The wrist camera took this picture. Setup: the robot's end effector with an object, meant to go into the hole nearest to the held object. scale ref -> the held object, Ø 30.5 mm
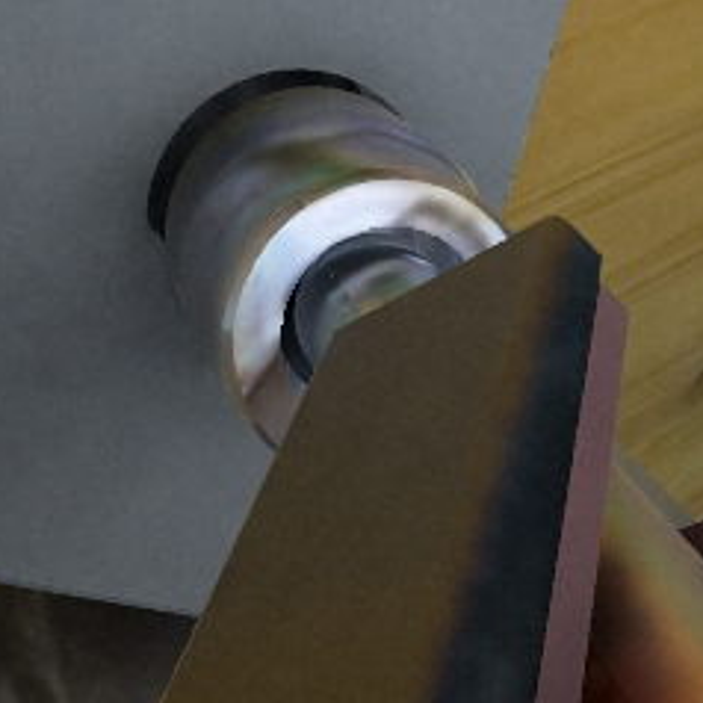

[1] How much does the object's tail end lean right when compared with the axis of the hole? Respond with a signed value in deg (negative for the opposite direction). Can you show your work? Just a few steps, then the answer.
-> Leading end at (305, 224)
50 mm back along its center line: (430, 390)
If it were straight, that would be at (423, 400)
The difference has a component of 7.6 px right
At about 12.85 px/mm, that's 7.6 / 12.85 = 0.6 mm
Its tail end leans asin(0.6 / 50) = 1° that way, so its leading end points left
So: 1
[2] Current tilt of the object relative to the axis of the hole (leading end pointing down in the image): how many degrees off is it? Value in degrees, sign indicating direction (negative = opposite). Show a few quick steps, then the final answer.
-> Leading end at (305, 224)
50 mm back along its center line: (430, 390)
If it were straight, that would be at (423, 400)
The difference has a component of 9.4 px up in the image
At about 12.84 px/mm, that's 9.4 / 12.84 = 0.7 mm
Its tail end leans asin(0.7 / 50) = 1° that way, so its leading end points down in the image
So: 1
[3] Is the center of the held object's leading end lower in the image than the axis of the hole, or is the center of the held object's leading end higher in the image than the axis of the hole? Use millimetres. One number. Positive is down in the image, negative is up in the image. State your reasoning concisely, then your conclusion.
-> Leading end at (305, 224), hole at (292, 211)
Gap along the axis ≈ 0.6 mm
Pushed straight in, it lands at (304, 222)
Its miss has a component of 11.5 px down in the image
Scale that way ≈ 8.98 px/mm
Offset = 11.5 / 8.98 = 1.3 mm
So: 1.3
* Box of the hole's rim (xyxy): [146, 69, 431, 351]
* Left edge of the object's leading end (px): (163, 234)
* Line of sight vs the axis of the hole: 18°
